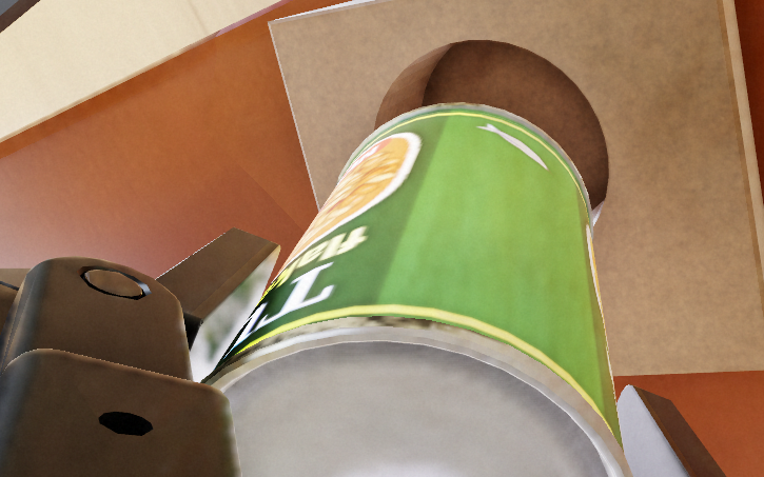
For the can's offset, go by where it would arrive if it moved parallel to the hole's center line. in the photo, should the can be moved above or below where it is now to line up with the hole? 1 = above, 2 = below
1

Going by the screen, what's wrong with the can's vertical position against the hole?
It's low

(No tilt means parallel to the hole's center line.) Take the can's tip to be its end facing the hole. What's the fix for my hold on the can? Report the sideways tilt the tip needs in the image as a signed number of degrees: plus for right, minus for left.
15°
